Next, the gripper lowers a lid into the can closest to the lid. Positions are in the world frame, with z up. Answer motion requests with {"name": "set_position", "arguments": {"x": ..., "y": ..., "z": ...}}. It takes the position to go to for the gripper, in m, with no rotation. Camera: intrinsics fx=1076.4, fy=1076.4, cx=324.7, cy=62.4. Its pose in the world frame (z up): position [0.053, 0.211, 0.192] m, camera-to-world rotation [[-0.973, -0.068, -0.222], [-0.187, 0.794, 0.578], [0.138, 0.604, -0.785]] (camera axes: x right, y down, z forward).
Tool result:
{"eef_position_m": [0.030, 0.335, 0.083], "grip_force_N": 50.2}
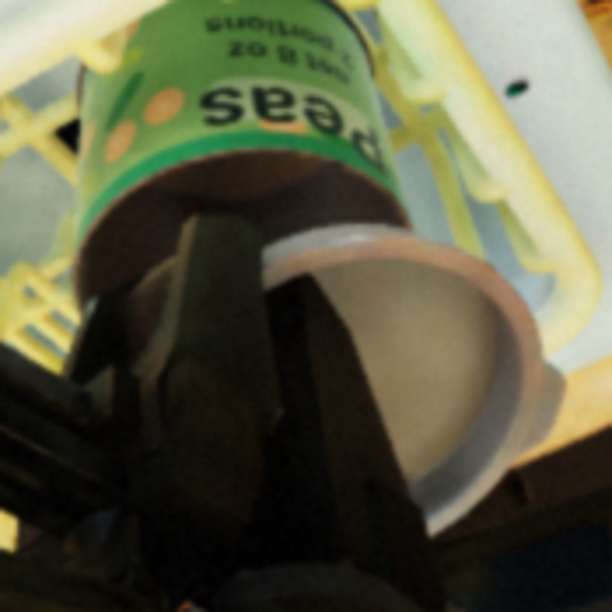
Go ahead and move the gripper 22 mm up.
{"name": "set_position", "arguments": {"x": 0.030, "y": 0.335, "z": 0.105}}
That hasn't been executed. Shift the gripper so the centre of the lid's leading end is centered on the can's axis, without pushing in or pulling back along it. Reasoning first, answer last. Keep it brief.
Now at [0.030, 0.335, 0.083]
Move by [0.011, 0.006, 0.000]
x: 0.030 + 0.011 = 0.041
y: 0.335 + 0.006 = 0.341
z: 0.083 + 0.000 = 0.083
=> {"name": "set_position", "arguments": {"x": 0.041, "y": 0.341, "z": 0.083}}
